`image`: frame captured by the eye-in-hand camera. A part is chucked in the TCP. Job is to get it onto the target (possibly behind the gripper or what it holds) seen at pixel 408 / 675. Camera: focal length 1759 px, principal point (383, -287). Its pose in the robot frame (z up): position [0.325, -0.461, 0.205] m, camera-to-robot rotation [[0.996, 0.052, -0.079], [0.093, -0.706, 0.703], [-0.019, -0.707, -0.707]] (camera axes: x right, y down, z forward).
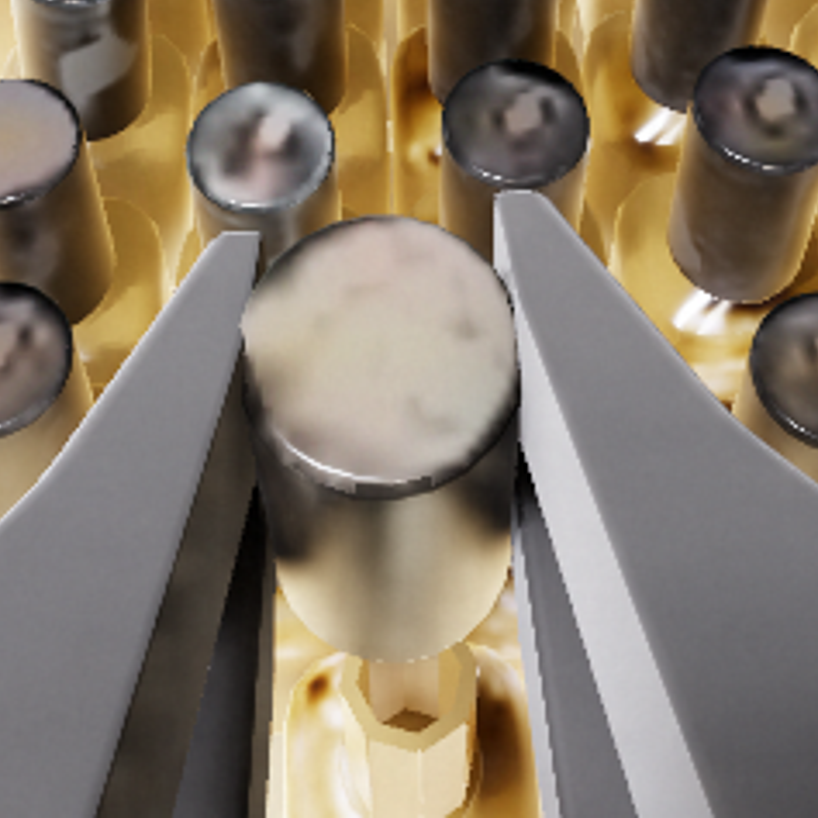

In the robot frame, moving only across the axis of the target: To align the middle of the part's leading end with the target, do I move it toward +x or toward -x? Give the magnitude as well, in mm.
+x, 0.4 mm
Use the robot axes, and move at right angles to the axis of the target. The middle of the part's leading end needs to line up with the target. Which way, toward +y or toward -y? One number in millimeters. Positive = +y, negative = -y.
4.5
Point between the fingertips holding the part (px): (380, 291)
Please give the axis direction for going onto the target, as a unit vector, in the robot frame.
[0.00, 0.00, -1.00]
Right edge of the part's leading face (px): (512, 531)
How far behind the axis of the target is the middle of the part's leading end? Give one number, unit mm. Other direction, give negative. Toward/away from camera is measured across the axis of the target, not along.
-4.4
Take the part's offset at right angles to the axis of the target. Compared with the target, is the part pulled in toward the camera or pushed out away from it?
Pulled in
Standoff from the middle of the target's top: 43.7 mm
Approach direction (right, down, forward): [0.02, 0.71, 0.71]
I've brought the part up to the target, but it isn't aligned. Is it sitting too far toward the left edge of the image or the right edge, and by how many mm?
The left edge, 0.9 mm
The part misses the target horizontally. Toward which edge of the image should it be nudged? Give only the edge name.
right
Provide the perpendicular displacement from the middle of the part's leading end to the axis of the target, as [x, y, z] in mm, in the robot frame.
[0.4, 4.5, 0.0]
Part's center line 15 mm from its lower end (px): (386, 447)
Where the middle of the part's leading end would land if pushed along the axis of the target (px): (400, 734)
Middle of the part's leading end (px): (392, 536)
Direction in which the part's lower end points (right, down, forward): [0.03, 0.69, 0.72]
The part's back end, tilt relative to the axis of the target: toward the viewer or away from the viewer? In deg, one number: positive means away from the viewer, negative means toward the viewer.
-1.4
